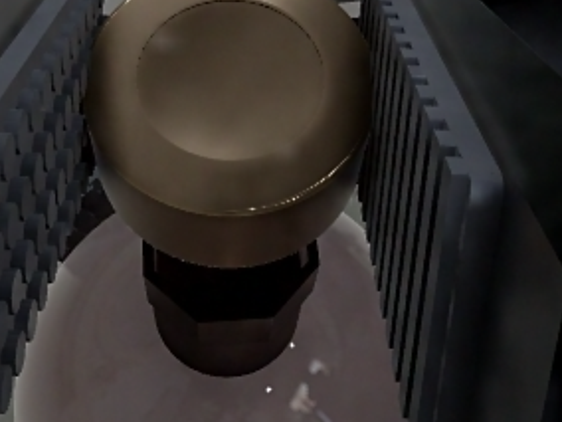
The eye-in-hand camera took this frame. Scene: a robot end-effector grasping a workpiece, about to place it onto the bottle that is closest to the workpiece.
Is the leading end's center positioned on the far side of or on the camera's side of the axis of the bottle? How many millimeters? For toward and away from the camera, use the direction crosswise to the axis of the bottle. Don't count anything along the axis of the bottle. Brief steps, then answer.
Leading end at (229, 145), bottle at (230, 235)
Gap along the axis ≈ 20.1 mm
Pushed straight on, it lands at (227, 219)
Its miss has a component of 16.5 px away from the camera
Scale that way ≈ 7.2 px/mm
Offset = 16.5 / 7.2 = 2.3 mm
Answer: far side, 2.3 mm
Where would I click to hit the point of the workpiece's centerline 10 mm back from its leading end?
(230, 99)
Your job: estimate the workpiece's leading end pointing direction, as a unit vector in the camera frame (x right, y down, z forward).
[-0.03, 0.49, 0.87]
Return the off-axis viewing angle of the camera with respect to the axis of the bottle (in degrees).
23°
